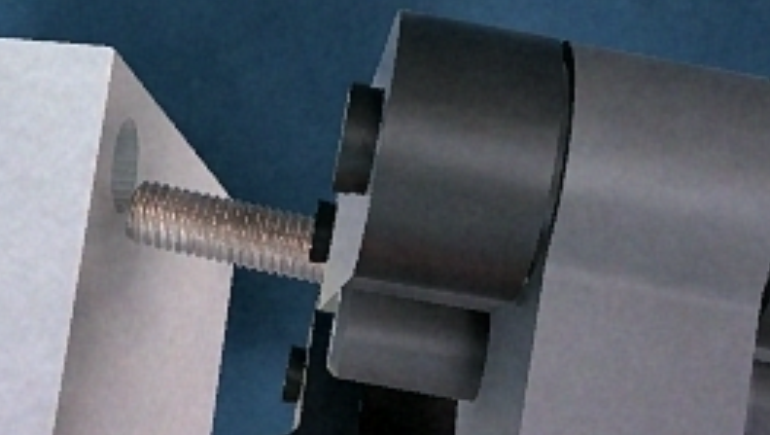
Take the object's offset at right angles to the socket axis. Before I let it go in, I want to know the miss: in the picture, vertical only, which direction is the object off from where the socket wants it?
Down
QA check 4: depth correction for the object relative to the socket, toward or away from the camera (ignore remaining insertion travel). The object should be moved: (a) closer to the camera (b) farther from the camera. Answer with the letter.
b
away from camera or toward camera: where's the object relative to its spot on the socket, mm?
toward camera, 5.6 mm
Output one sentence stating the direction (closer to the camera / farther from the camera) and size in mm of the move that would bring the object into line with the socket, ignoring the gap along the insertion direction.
Move it 5.6 mm farther from the camera.
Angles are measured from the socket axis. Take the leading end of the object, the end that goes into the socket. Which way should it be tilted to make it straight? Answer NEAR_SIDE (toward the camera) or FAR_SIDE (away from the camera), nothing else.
FAR_SIDE
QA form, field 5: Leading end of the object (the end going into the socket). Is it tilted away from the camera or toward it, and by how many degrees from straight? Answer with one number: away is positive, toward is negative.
-4°
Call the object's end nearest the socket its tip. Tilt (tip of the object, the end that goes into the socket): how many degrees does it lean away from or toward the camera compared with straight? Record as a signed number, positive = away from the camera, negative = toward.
-4°
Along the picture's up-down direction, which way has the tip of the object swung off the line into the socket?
Upward
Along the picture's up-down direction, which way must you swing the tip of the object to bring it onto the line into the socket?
Downward
